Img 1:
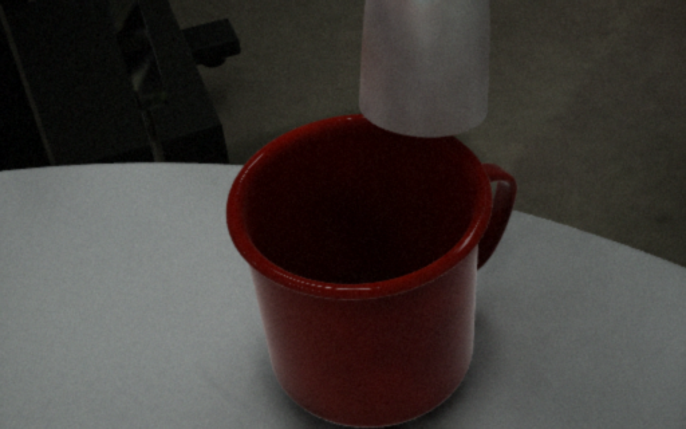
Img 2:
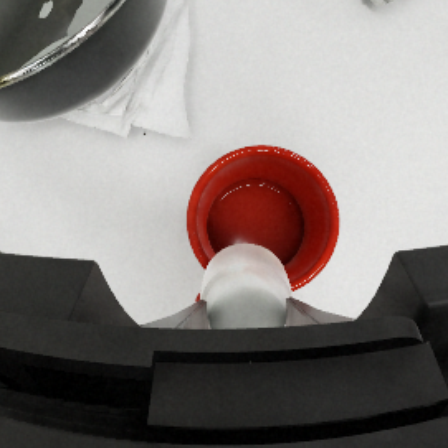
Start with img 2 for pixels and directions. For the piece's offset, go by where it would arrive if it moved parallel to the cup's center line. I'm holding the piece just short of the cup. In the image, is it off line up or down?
down
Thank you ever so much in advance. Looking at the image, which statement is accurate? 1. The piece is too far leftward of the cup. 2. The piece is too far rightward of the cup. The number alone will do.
1
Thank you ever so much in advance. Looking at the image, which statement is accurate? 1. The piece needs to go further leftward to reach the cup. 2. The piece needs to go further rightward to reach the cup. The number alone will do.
2
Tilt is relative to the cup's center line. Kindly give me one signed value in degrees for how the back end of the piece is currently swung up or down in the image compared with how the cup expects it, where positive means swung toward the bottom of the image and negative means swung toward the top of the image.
+12.1°
